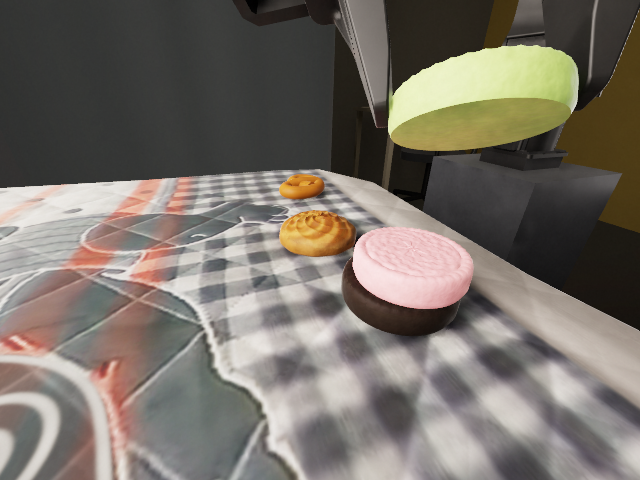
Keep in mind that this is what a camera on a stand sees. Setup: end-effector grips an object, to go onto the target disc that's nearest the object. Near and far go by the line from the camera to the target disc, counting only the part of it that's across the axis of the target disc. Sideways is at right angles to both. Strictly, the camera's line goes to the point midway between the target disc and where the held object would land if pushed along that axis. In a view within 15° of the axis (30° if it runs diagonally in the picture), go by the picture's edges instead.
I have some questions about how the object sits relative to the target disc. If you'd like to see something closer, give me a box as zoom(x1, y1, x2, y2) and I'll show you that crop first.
zoom(240, 20, 630, 410)
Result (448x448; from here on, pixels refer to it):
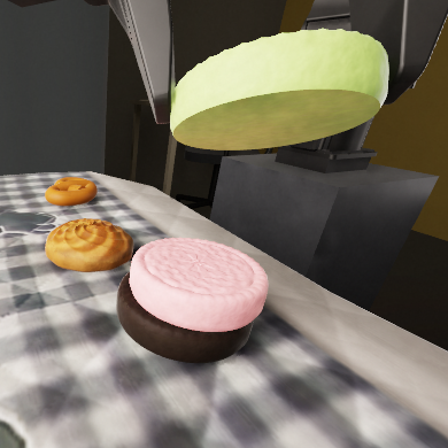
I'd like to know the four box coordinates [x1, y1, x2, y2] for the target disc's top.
[133, 236, 268, 299]
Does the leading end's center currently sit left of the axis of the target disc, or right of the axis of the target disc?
Right
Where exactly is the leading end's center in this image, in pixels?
(262, 128)
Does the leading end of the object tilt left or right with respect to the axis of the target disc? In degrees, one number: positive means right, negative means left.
10
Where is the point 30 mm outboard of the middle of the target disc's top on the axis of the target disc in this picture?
(218, 159)
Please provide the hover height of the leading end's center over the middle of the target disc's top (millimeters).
38
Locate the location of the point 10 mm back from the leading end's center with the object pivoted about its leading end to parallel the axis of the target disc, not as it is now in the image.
(275, 78)
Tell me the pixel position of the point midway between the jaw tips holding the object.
(277, 106)
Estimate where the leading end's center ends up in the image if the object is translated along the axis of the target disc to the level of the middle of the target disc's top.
(227, 271)
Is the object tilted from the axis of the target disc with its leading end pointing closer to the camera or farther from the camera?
Closer
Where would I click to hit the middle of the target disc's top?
(197, 262)
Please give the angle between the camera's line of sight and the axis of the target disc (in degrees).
63
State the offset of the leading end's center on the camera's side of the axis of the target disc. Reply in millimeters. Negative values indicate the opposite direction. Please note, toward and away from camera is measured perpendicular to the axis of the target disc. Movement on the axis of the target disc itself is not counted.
2
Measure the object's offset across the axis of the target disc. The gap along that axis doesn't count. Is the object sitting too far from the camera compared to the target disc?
No
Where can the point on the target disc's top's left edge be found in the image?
(136, 249)
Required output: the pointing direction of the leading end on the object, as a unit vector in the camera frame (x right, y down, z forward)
[-0.01, 1.00, 0.07]
